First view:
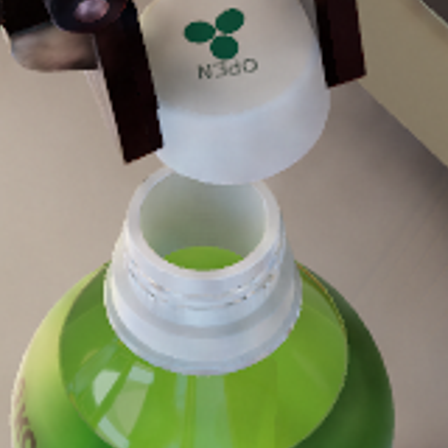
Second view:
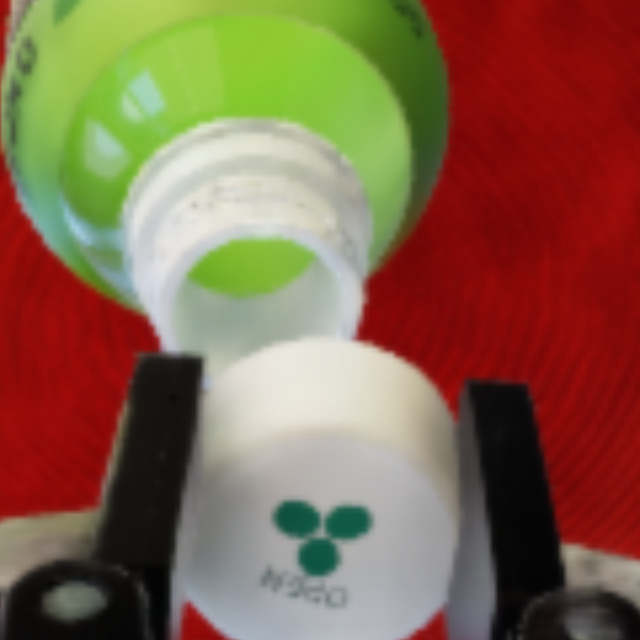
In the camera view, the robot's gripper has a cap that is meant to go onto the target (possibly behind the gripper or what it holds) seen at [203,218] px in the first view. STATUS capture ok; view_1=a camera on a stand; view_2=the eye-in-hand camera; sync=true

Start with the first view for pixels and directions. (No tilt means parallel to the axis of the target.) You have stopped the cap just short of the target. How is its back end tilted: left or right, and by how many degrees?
Left, 7°

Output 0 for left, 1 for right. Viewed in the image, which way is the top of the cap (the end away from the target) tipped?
0

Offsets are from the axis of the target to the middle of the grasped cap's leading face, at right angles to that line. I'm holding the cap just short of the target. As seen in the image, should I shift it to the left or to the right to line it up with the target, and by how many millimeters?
To the left, 4.9 mm
